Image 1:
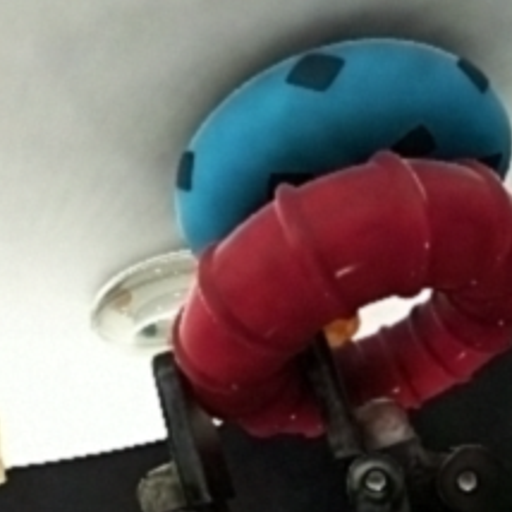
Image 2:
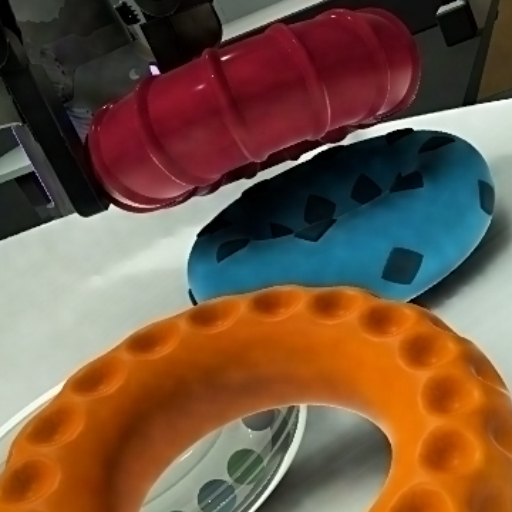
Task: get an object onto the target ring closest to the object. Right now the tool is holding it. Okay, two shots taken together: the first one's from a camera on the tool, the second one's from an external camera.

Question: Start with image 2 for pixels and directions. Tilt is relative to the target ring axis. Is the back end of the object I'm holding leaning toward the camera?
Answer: No.

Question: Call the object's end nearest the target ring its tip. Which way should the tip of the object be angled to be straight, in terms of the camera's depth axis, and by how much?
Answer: Away from the camera, 15°

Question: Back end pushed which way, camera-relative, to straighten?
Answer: Toward the camera.

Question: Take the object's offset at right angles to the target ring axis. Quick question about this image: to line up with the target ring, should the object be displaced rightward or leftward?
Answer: It should be displaced rightward.

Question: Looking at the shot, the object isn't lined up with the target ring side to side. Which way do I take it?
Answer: Right

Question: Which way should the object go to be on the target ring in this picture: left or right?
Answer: right

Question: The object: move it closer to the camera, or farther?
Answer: Farther

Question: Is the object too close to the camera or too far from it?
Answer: Too close
